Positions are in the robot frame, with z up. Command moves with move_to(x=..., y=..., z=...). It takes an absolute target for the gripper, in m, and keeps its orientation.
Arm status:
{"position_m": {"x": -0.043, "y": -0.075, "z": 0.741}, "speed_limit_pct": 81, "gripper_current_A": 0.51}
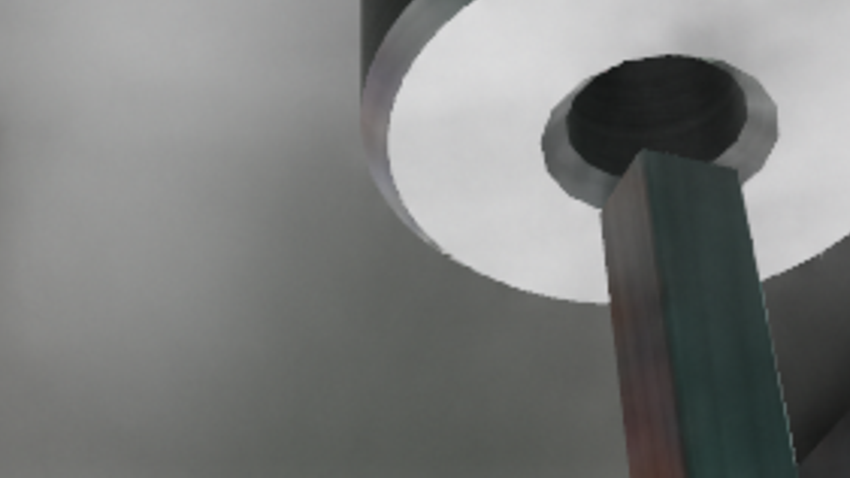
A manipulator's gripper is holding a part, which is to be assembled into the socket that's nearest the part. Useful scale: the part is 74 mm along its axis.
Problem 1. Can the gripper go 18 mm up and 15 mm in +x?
move_to(x=-0.028, y=-0.075, z=0.759)
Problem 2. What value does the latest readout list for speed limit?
81%
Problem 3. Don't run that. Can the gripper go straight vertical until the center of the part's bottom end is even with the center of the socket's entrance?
move_to(x=-0.043, y=-0.075, z=0.736)
